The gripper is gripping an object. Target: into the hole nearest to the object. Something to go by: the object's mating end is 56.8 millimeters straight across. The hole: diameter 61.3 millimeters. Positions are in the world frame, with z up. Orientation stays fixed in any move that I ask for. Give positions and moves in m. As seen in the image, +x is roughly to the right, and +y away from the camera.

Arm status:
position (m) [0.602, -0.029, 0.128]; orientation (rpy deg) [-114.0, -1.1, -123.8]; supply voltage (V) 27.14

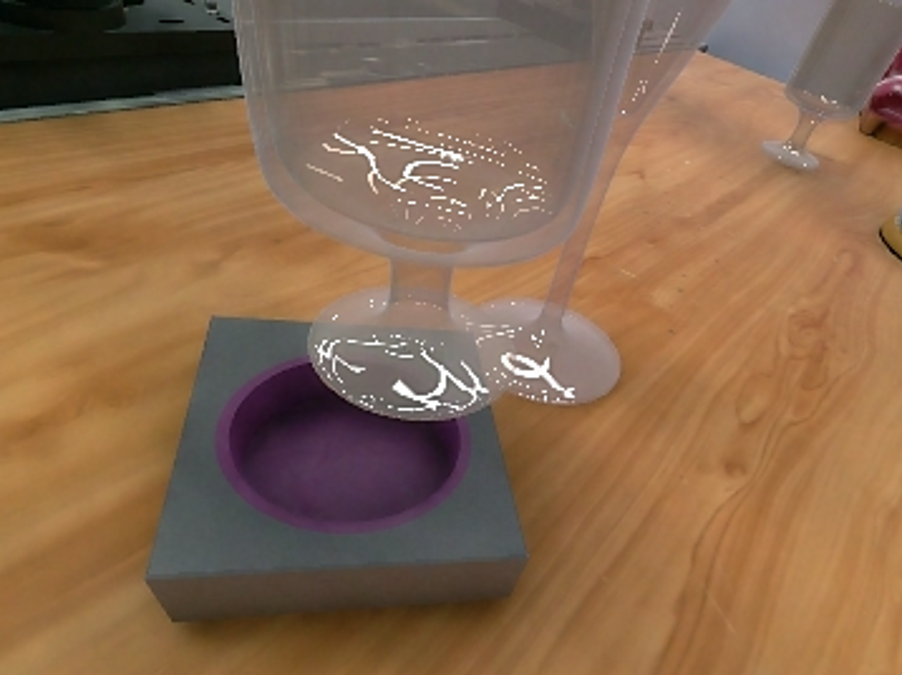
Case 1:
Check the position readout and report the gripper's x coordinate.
0.602 m
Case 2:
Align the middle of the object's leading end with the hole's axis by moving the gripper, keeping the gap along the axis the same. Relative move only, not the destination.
[-0.018, -0.016, 0.000]
